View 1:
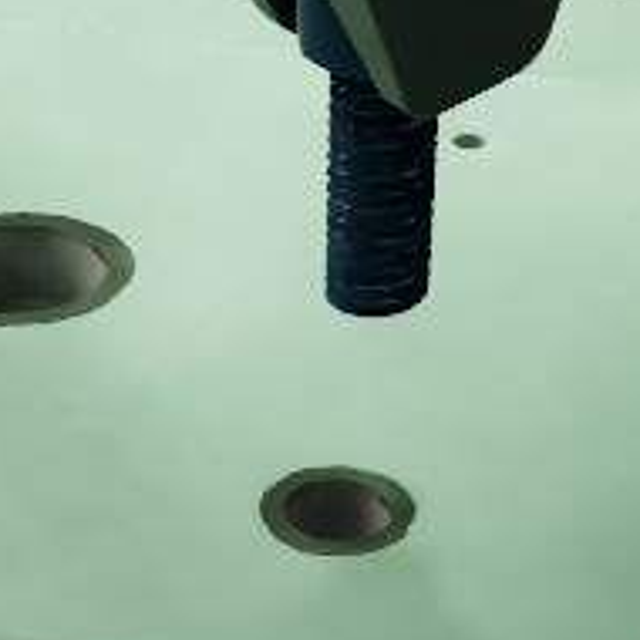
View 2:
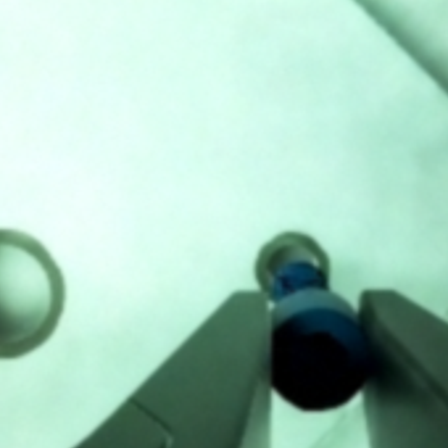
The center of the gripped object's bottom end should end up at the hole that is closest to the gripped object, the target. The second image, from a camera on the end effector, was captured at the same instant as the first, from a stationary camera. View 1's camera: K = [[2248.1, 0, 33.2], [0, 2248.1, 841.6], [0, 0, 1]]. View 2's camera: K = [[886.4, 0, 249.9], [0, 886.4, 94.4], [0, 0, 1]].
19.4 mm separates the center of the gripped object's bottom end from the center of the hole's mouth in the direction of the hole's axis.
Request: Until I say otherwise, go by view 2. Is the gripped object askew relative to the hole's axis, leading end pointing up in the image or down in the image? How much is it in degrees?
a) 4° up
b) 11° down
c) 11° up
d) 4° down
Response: a
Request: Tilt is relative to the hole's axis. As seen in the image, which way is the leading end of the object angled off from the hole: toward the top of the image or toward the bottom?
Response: top
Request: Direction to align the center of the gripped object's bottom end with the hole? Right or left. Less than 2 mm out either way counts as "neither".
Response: neither
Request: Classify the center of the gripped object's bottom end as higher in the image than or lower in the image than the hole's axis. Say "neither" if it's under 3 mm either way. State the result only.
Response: neither
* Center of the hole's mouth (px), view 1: (336,509)
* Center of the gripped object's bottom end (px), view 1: (376,290)
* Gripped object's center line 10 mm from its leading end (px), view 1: (381,170)
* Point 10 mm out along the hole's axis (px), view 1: (345,404)
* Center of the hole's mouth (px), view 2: (292,270)
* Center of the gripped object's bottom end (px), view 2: (300,286)
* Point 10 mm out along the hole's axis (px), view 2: (295,285)
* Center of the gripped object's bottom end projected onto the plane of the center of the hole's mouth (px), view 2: (293,258)
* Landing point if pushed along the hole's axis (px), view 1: (358,503)
